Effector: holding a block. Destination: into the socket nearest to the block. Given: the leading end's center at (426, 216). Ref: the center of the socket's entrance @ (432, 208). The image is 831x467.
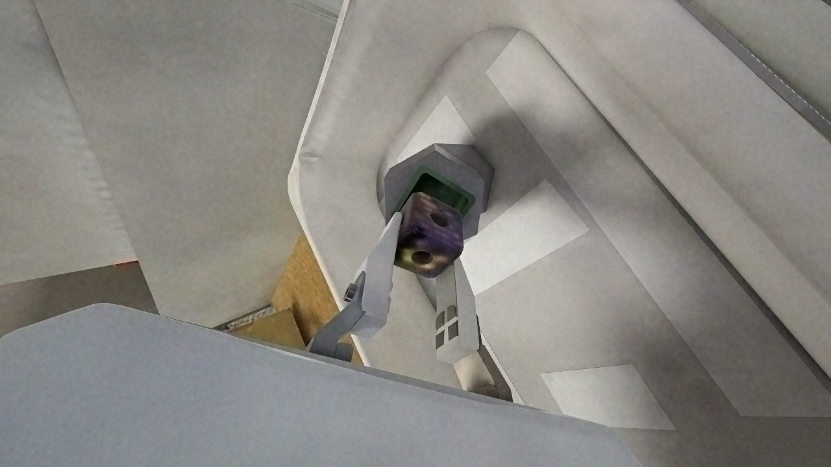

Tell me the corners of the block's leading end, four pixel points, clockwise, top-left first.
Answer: (416, 187), (462, 211), (434, 241), (392, 222)

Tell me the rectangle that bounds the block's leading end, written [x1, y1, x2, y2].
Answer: [392, 187, 462, 241]

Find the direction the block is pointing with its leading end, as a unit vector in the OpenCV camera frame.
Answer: [0.09, -0.71, 0.70]

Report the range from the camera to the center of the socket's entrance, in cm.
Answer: 18.4 cm

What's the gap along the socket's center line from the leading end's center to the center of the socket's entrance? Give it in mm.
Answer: 17 mm

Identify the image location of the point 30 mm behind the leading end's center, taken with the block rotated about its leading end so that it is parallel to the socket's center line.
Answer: (425, 238)

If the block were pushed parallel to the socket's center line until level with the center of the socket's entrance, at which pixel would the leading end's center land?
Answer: (426, 207)

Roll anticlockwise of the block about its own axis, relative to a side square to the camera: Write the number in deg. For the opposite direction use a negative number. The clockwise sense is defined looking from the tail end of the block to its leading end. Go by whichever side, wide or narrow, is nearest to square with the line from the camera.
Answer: -27

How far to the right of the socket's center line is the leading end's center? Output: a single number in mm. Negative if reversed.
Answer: -4

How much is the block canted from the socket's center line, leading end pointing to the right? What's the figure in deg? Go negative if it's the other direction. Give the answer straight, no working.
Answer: 3

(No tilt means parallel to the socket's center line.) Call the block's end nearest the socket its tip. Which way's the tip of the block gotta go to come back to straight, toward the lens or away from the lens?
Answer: Away

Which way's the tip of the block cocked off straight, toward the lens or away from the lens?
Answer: Toward
